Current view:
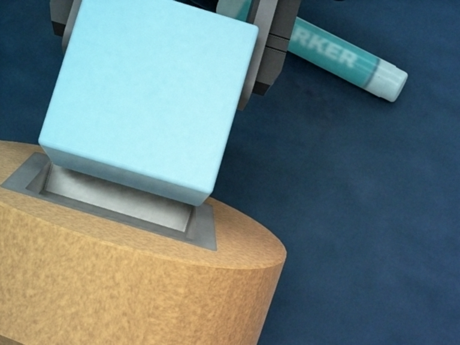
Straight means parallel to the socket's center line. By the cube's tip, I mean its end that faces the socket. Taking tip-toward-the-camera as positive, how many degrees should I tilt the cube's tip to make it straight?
-17 degrees

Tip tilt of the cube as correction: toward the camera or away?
As correction, the tip should be tilted 17° away from the camera.

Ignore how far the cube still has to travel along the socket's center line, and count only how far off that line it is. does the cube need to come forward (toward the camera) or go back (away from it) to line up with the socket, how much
back, 9 mm

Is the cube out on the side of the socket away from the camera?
No

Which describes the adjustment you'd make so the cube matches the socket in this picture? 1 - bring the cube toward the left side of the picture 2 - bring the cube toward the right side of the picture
1

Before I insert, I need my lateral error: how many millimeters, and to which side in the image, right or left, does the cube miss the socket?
1 mm, right
